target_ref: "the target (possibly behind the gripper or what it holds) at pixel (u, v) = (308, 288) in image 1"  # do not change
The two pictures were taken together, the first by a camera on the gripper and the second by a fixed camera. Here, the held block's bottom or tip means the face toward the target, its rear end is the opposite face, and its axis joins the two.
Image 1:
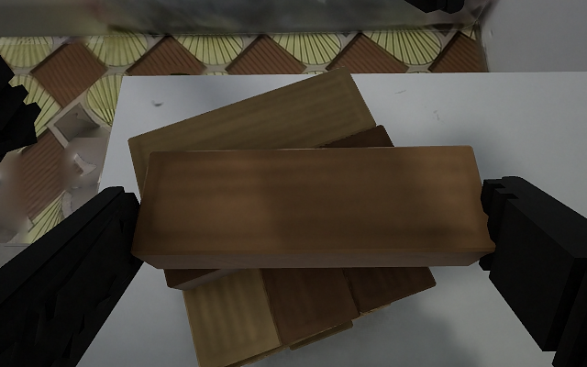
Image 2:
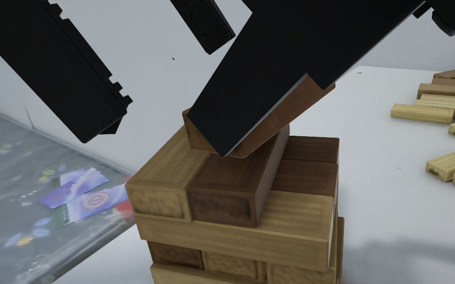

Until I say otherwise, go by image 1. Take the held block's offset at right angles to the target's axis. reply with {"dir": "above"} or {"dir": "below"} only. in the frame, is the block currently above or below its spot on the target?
{"dir": "above"}
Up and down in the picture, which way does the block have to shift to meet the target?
Down
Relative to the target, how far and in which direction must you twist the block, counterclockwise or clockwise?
Twist it 19° counterclockwise.
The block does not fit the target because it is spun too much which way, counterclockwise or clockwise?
clockwise
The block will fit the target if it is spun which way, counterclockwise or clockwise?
counterclockwise
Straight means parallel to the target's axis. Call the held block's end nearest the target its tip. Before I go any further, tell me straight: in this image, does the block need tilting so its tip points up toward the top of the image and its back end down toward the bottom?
Yes
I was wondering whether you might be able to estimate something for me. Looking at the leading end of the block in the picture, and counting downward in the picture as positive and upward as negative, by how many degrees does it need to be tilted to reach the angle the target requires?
-5°
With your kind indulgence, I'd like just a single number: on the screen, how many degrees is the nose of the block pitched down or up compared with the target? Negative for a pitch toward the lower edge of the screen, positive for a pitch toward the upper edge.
-5°
